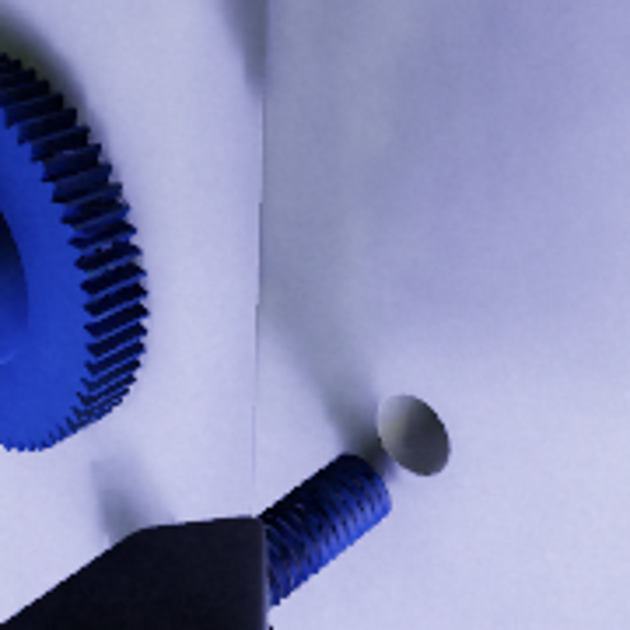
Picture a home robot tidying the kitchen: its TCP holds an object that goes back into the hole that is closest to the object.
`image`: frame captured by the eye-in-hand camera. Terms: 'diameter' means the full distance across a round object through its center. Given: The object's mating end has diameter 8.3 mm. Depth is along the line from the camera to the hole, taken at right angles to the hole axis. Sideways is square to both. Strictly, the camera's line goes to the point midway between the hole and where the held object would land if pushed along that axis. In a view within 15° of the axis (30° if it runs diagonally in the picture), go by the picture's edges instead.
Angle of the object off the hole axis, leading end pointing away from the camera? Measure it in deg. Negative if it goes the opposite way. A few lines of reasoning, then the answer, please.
Leading end at (363, 484)
10 mm back along its center line: (294, 539)
If it were straight, that would be at (303, 533)
The difference has a component of 12.8 px away from the camera
At about 6.2 px/mm, that's 12.8 / 6.2 = 2.1 mm
Its back end leans asin(2.1 / 10) = 12° that way, so its leading end points towards the camera
=> -12

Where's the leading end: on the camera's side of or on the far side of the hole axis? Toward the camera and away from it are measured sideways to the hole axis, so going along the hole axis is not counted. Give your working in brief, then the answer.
Leading end at (363, 484), hole at (412, 435)
Gap along the axis ≈ 2.7 mm
Pushed straight in, it lands at (378, 472)
Its miss has a component of 49.3 px away from the camera
Scale that way ≈ 6.5 px/mm
Offset = 49.3 / 6.5 = 7.6 mm
=> Far side
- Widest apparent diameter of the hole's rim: 88 px
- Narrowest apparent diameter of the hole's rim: 60 px
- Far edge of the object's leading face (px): (348, 496)
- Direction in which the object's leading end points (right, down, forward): [0.69, -0.37, 0.62]
